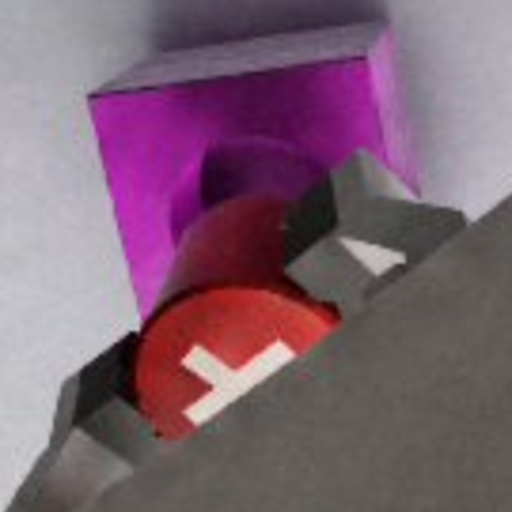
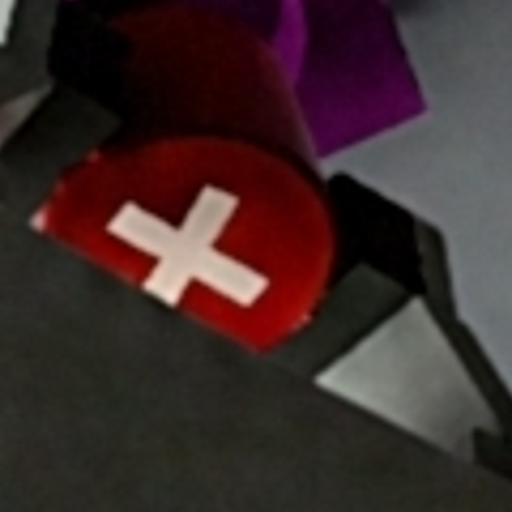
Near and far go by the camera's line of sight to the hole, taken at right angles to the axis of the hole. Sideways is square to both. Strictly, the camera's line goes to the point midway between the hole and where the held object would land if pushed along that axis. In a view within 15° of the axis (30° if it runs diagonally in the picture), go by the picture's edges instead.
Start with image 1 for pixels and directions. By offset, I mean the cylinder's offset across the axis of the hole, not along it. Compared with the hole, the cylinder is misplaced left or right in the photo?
Right
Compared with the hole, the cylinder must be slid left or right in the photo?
Left
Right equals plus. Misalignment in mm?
6.1 mm
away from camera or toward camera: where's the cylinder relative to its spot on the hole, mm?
away from camera, 1.6 mm
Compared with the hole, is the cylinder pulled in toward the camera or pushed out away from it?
Pushed out
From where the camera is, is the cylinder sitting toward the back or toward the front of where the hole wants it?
back
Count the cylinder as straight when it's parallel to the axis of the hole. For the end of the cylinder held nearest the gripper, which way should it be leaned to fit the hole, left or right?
left
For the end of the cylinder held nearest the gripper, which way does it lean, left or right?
right
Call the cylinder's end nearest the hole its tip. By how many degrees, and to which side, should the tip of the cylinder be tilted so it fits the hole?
7° to the right
